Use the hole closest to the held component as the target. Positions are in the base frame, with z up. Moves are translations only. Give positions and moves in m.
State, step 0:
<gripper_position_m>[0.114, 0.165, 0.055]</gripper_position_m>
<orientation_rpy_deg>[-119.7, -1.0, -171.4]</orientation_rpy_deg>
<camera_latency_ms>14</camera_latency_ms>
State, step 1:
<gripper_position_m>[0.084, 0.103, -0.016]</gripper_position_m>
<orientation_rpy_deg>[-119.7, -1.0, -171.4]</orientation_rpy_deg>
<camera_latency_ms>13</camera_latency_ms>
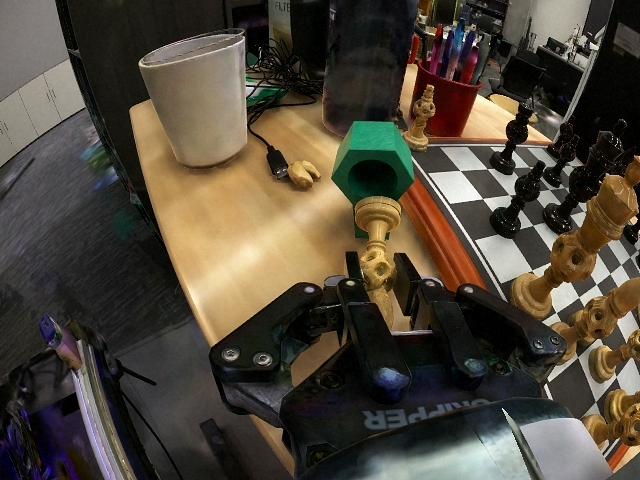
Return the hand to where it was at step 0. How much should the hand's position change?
[0.030, 0.062, 0.071]
